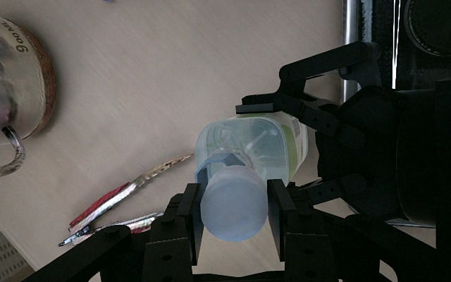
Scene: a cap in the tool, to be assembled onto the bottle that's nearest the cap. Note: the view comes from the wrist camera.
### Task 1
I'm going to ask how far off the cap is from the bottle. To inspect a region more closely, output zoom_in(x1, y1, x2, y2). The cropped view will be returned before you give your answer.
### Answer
zoom_in(170, 102, 350, 282)
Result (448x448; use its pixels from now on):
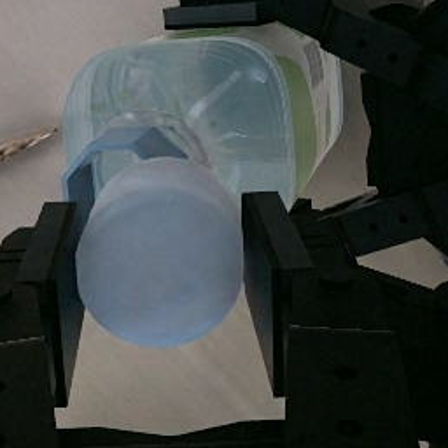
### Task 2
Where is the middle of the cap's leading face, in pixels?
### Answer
(165, 230)
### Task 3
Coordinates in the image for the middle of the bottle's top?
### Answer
(116, 199)
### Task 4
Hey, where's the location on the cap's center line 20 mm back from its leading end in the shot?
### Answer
(168, 271)
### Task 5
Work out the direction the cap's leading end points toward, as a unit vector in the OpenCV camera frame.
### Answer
[0.01, -0.21, 0.98]
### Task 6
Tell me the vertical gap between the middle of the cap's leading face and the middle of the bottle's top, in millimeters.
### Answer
8.6 mm
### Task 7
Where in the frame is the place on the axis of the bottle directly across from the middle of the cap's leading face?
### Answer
(103, 212)
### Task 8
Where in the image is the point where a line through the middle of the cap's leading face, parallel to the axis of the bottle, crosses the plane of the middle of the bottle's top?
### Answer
(175, 216)
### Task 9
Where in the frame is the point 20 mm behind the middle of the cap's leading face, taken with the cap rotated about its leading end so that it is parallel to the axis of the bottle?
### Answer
(137, 268)
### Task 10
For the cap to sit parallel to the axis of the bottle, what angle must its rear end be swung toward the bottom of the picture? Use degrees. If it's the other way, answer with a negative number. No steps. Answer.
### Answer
0
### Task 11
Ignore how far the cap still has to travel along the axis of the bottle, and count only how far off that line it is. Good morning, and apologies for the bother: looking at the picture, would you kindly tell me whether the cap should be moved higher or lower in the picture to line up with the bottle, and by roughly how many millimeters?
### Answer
Higher, by 2.5 mm
